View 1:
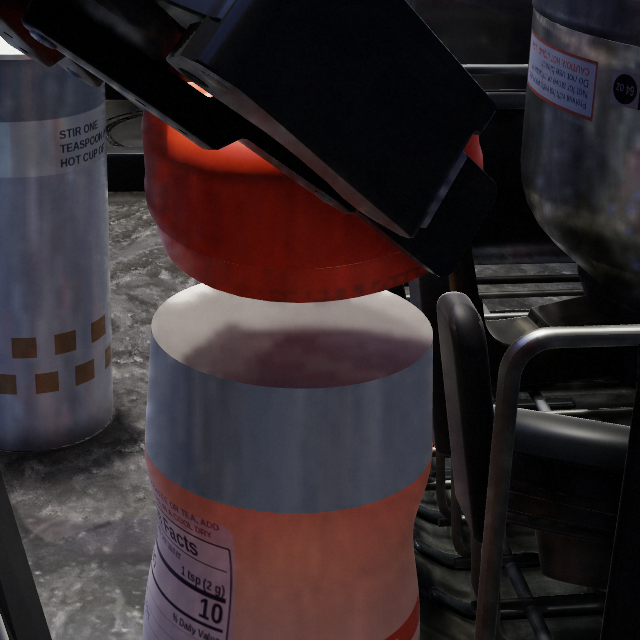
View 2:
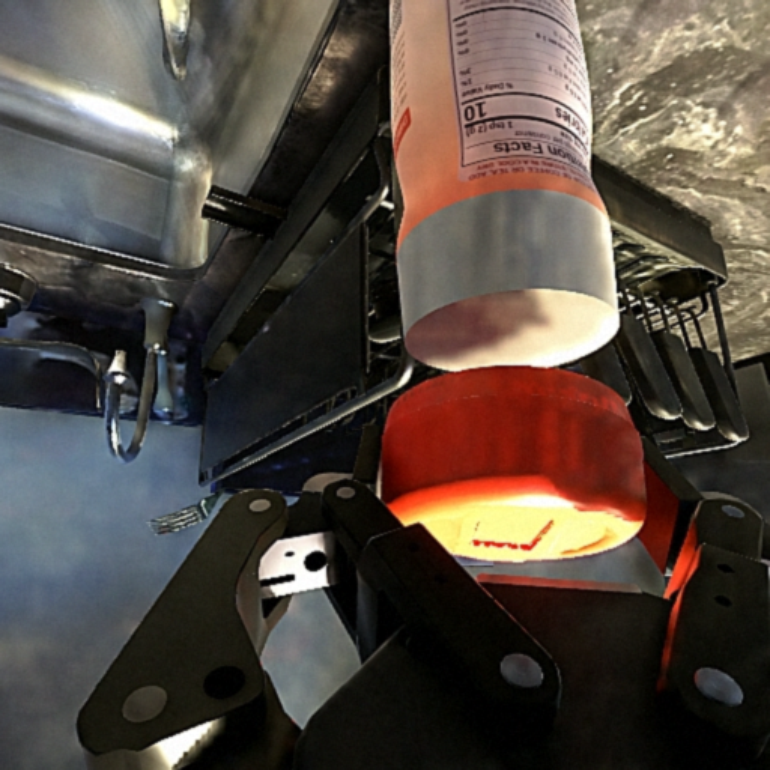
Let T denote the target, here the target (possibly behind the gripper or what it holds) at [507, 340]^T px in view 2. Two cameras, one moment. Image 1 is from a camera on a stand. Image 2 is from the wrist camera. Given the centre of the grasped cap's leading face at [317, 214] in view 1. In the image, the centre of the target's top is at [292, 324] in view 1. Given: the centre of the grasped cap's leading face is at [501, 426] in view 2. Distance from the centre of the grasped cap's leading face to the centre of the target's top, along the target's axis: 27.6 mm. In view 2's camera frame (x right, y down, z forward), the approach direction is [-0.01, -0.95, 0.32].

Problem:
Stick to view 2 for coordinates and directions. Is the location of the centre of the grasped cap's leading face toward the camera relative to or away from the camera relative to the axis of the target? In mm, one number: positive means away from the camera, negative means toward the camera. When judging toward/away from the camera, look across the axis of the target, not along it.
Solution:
+3

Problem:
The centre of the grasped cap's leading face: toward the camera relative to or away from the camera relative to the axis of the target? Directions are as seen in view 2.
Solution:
Away

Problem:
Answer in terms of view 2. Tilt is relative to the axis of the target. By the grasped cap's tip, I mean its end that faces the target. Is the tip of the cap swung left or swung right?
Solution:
It's swung right.

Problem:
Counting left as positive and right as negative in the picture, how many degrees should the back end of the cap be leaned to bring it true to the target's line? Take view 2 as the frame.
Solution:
-2°

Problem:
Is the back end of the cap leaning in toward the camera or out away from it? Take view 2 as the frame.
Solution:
toward
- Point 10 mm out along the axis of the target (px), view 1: [294, 285]
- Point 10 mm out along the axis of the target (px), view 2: [509, 369]
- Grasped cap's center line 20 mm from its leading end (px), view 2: [504, 488]
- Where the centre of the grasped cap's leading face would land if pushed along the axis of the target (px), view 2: [495, 344]
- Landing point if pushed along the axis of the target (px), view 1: [313, 325]
